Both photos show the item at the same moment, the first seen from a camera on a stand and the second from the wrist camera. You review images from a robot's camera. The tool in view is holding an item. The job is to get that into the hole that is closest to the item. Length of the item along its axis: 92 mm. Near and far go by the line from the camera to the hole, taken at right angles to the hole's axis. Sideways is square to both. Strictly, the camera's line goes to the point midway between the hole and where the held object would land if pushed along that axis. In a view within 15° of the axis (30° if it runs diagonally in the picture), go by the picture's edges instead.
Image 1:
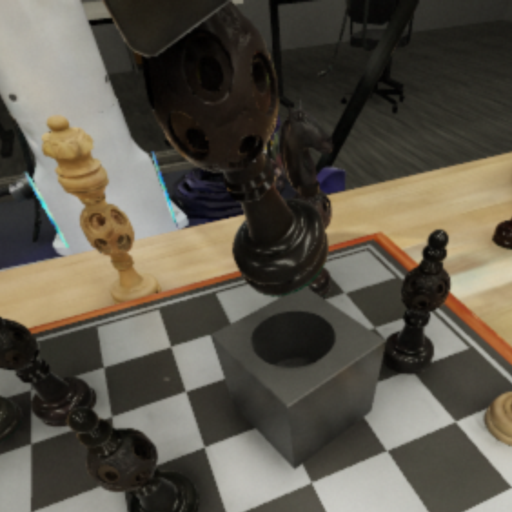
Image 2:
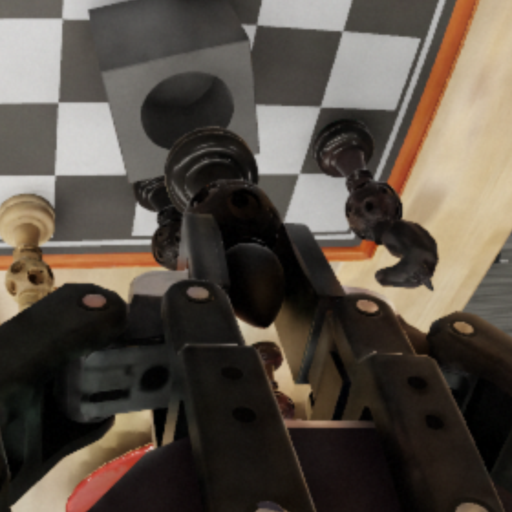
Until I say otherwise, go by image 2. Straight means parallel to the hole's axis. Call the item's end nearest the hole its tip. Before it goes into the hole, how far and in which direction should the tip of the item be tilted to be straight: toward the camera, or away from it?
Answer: 20° toward the camera
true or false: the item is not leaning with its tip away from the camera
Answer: false
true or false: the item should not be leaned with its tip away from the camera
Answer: true
